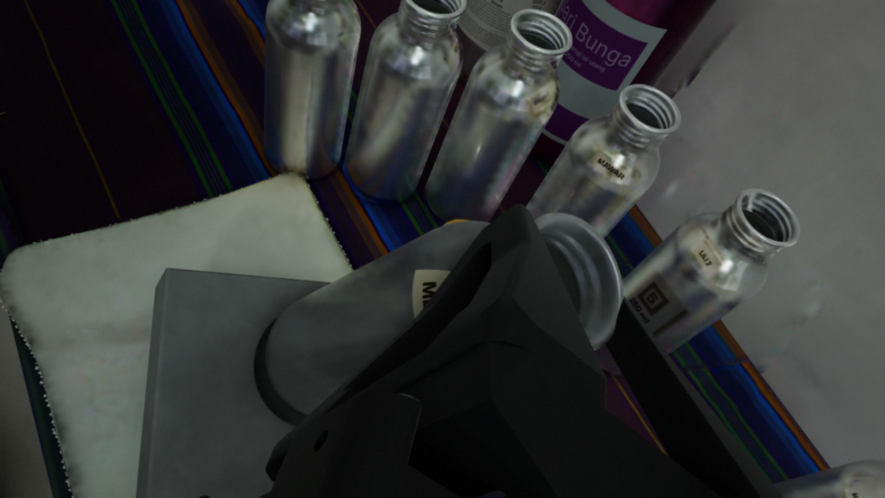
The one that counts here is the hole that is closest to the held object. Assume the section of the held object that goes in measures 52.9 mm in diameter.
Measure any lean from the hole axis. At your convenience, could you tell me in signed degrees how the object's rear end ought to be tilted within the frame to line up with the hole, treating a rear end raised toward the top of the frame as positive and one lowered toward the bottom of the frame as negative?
+2°

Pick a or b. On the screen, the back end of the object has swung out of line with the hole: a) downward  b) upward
a

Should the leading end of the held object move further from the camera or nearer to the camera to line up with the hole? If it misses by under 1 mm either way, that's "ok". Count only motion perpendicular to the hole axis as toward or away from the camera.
nearer

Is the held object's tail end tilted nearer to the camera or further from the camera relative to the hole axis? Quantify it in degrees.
further, 2°

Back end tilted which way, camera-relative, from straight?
Away from the camera.
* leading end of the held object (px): x=323, y=355
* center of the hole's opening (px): x=316, y=365
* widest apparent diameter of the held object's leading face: 121 px
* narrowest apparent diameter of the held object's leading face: 112 px
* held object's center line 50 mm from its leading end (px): x=376, y=338
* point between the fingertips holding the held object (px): x=550, y=257
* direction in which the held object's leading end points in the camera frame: [-0.55, 0.26, 0.80]
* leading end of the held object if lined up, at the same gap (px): x=319, y=364
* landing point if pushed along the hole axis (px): x=321, y=356
